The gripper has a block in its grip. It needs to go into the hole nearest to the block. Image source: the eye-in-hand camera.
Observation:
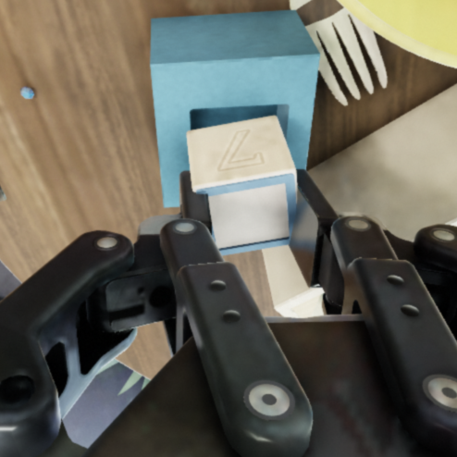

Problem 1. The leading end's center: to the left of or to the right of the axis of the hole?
left

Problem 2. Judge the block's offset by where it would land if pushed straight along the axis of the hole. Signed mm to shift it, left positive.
-1.6 mm
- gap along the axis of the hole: 6.6 mm
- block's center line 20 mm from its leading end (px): (245, 195)

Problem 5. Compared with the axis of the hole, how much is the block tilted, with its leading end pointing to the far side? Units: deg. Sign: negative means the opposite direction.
-1

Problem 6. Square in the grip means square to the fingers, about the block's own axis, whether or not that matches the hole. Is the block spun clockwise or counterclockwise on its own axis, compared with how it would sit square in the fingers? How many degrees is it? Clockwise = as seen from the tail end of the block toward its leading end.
12° counterclockwise
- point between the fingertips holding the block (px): (241, 194)
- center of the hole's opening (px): (238, 147)
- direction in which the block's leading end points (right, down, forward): [-0.06, -0.62, 0.78]
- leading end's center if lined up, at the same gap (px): (241, 158)

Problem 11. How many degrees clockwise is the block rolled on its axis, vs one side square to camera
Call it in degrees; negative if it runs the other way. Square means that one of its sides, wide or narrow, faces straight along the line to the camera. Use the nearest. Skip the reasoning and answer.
4
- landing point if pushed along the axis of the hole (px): (233, 146)

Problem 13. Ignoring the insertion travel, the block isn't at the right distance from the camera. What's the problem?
It's too close to the camera.
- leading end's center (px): (236, 157)

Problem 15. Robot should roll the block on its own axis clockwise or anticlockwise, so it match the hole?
clockwise

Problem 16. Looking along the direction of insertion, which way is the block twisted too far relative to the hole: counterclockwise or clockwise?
counterclockwise
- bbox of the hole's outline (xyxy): [189, 103, 289, 186]
